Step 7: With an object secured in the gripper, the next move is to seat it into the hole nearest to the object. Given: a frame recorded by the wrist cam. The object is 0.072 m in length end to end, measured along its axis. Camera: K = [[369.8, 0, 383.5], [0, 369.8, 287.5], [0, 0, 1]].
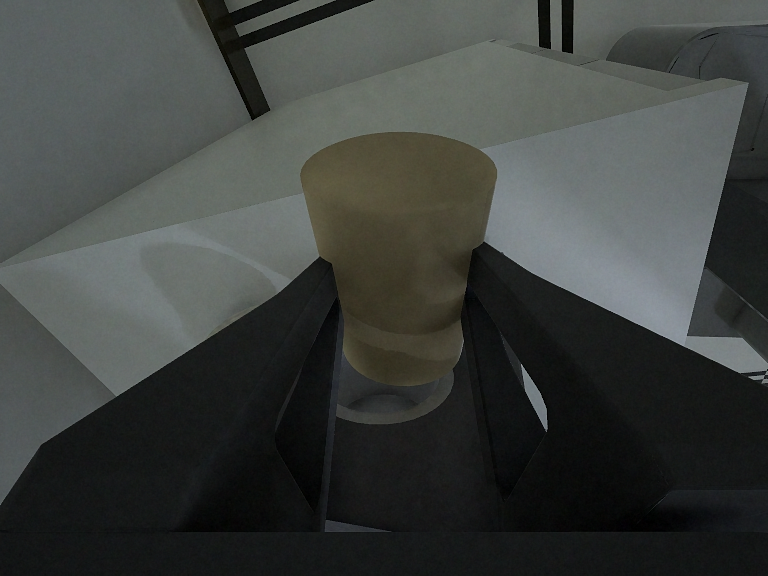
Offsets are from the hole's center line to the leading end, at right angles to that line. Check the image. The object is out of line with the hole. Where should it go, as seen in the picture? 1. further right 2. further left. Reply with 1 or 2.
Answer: 2
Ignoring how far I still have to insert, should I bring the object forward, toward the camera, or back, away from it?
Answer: I should bring it forward.
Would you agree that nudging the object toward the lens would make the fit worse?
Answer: No
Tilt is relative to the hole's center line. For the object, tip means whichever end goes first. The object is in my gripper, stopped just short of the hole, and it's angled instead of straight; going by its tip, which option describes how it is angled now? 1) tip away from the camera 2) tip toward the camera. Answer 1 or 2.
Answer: 1
